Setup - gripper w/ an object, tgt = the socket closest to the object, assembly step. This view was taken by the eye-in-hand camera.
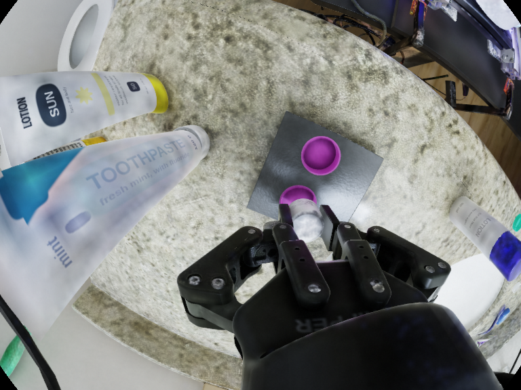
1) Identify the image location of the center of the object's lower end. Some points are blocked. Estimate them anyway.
(302,214)

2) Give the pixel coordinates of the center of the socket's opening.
(298,202)

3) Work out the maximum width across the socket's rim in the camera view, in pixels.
34 px

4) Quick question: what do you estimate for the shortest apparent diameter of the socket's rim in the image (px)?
31 px

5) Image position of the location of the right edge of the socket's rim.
(315,201)

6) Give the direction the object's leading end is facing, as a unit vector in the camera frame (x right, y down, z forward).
[0.02, -0.37, 0.93]

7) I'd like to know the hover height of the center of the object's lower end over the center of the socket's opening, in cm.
1.63 cm

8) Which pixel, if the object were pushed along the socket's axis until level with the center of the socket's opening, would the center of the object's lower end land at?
(301,206)

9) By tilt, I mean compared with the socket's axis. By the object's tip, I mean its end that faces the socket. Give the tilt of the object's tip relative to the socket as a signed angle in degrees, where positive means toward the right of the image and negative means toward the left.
-6°

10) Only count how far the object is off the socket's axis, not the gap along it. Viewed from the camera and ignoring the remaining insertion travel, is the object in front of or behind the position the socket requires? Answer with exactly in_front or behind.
behind

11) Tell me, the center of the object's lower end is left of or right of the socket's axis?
right

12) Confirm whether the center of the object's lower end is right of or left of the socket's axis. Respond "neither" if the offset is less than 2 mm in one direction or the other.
right

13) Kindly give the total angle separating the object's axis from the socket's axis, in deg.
6°
